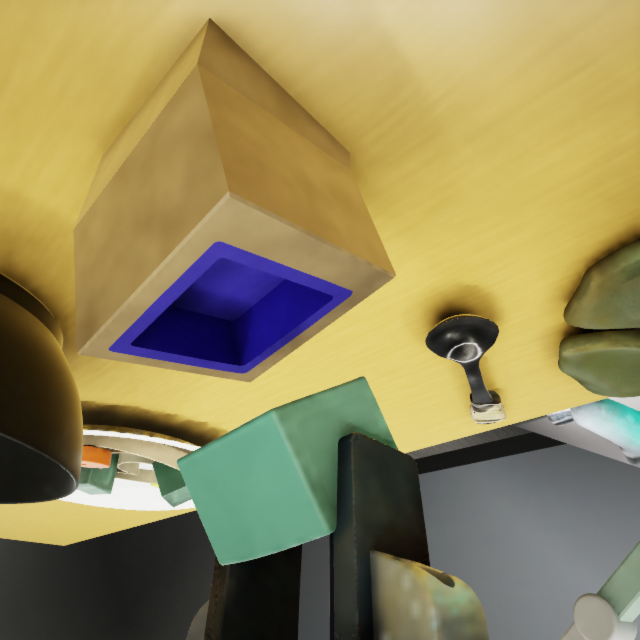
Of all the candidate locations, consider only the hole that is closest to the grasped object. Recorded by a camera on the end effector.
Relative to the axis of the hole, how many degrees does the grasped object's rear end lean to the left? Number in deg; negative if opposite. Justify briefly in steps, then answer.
Leading end at (270, 414)
20 mm back along its center line: (306, 494)
If it were straight, that would be at (291, 499)
The difference has a component of 17.3 px to the right
At about 4.54 px/mm, that's 17.3 / 4.54 = 3.8 mm
Its rear end leans asin(3.8 / 20) = 11° that way, so its leading end points to the left
=> -11
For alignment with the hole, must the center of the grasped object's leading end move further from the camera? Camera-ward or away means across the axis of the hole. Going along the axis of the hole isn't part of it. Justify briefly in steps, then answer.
Leading end at (270, 414), hole at (235, 320)
Gap along the axis ≈ 23.6 mm
Pushed straight in, it lands at (251, 330)
Its miss has a component of 12.7 px further from the camera
Scale that way ≈ 2.06 px/mm
Offset = 12.7 / 2.06 = 6.2 mm
=> No
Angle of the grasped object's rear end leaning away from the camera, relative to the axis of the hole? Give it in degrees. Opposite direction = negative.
19
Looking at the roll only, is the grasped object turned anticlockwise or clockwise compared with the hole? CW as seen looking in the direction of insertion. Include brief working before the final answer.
Across its leading end, its midline runs from (226, 437) to (323, 386)
Matched to the hole, that would run from (223, 438) to (326, 385)
So it's rolled about 3° anticlockwise
=> Anticlockwise
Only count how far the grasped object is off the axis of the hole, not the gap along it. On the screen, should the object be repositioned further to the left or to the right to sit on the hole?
It should be repositioned further to the left.
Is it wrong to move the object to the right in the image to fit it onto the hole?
Yes
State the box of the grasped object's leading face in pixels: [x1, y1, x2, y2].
[175, 371, 361, 458]
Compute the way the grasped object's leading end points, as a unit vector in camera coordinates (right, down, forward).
[-0.43, -0.89, 0.17]
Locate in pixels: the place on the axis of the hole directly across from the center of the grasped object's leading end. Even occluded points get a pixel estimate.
(254, 408)
